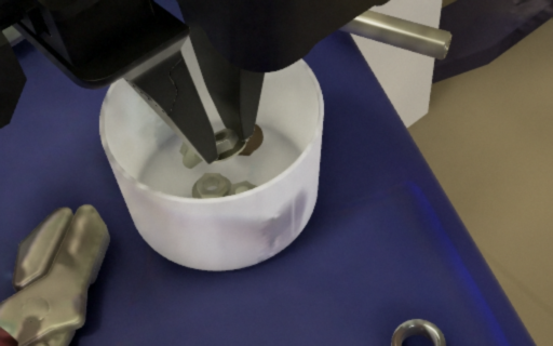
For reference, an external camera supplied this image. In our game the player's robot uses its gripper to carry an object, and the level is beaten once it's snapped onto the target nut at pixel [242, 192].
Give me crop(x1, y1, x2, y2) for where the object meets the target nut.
crop(160, 80, 300, 220)
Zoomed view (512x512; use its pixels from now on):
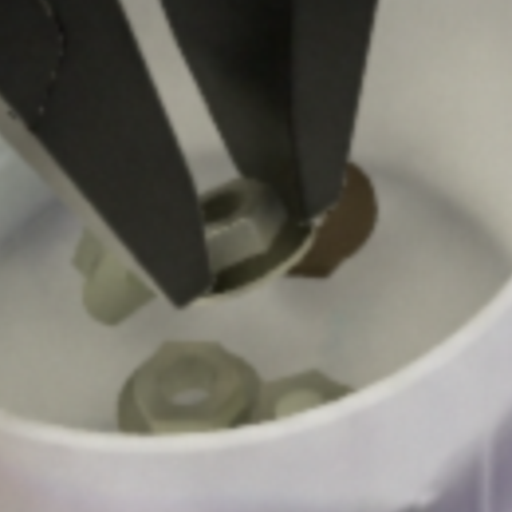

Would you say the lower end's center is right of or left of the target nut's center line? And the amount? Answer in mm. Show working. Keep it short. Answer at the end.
Lower end at [242, 258], target nut at [301, 412]
Gap along the axis ≈ 18.6 mm
Pushed straight on, it lands at [261, 380]
Its miss has a component of 35.6 px left
Scale that way ≈ 11.04 px/mm
Offset = 35.6 / 11.04 = 3.2 mm
So: left, 3.2 mm

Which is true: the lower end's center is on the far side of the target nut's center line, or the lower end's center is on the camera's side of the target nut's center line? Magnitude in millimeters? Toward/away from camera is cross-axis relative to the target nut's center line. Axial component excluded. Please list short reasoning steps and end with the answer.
Lower end at [242, 258], target nut at [301, 412]
Gap along the axis ≈ 18.6 mm
Pushed straight on, it lands at [261, 380]
Its miss has a component of 37.5 px away from the camera
Scale that way ≈ 9.15 px/mm
Offset = 37.5 / 9.15 = 4.1 mm
So: far side, 4.1 mm

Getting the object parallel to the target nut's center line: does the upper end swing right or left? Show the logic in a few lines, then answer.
Lower end at [242, 258]
10 mm back along its center line: [196, 161]
If it were straight, that would be at [232, 187]
The difference has a component of 32.4 px left
At about 11.8 px/mm, that's 32.4 / 11.8 = 2.7 mm
Its upper end leans asin(2.7 / 10) = 16° that way, so its lower end points right
So: right

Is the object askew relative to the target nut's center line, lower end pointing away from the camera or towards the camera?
towards
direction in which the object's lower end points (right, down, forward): [0.37, 0.81, 0.45]
